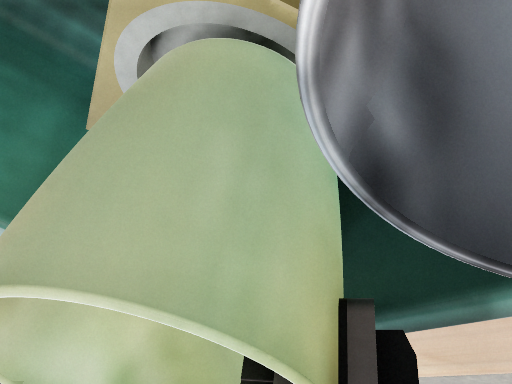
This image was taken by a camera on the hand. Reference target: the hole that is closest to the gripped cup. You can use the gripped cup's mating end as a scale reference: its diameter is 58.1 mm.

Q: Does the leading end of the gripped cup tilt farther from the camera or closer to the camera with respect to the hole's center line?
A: Farther
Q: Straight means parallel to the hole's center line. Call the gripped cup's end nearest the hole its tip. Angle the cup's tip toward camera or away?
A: toward
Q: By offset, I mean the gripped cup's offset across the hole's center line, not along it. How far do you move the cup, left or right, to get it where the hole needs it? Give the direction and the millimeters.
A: 2.7 mm left
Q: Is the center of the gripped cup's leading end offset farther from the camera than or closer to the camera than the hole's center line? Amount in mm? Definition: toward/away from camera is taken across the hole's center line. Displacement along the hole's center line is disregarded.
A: 2.9 mm closer
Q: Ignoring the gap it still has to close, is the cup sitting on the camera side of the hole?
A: Yes
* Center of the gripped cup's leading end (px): (237, 112)
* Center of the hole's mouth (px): (232, 101)
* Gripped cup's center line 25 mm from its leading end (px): (215, 178)
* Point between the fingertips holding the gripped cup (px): (331, 351)
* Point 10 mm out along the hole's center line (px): (223, 127)
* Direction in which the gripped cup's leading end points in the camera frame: [0.21, -0.76, 0.61]
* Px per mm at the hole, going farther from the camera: 2.1
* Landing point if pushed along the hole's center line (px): (242, 98)
